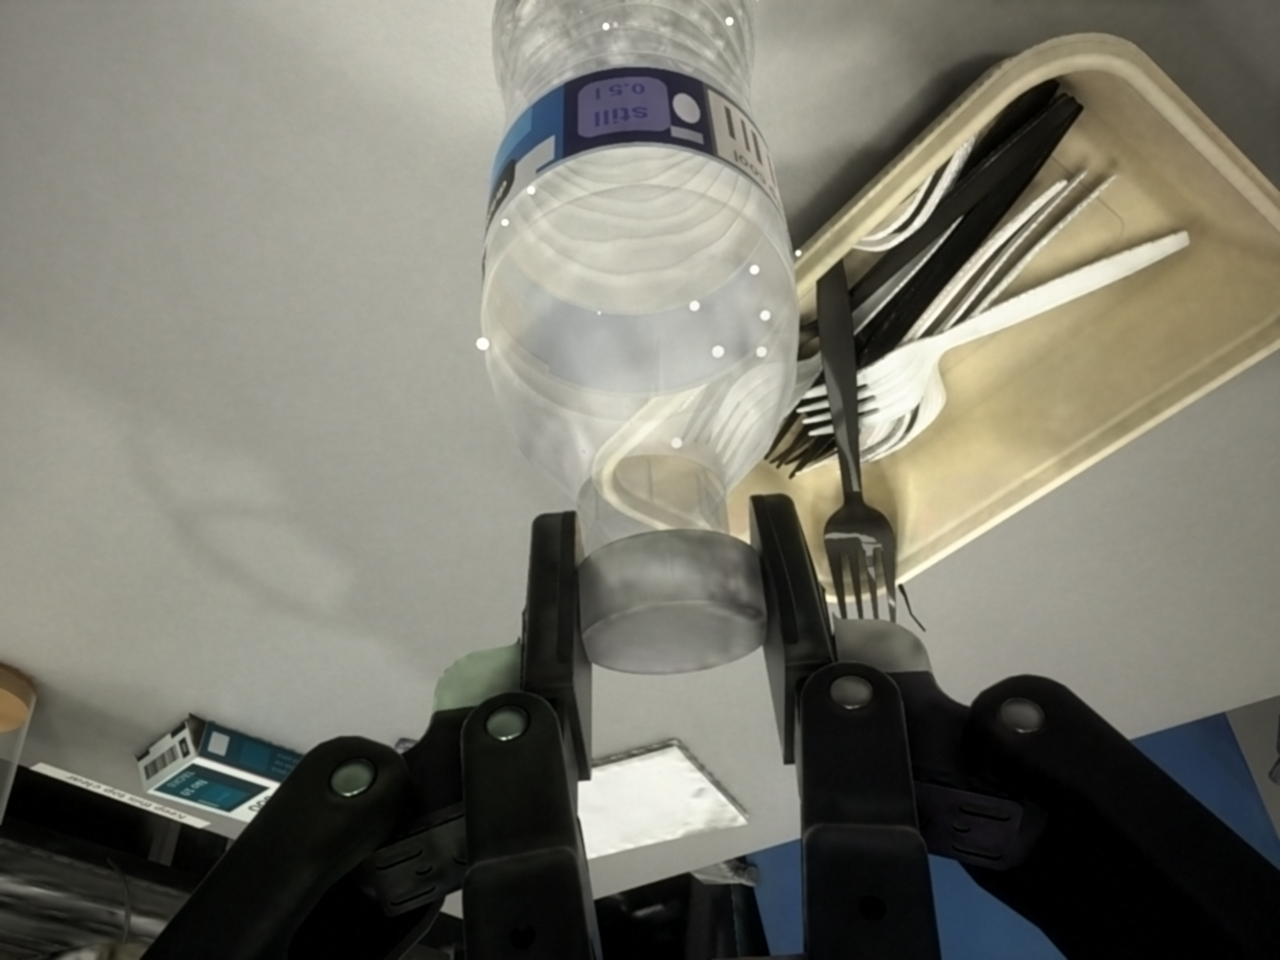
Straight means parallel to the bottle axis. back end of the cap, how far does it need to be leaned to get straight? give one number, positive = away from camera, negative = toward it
-10°
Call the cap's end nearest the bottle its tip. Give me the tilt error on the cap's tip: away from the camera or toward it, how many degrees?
Toward the camera, 10°
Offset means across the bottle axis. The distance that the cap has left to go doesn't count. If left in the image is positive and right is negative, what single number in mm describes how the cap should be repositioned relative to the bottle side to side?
+1.9 mm
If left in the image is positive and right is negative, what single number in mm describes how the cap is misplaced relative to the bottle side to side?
-1.9 mm
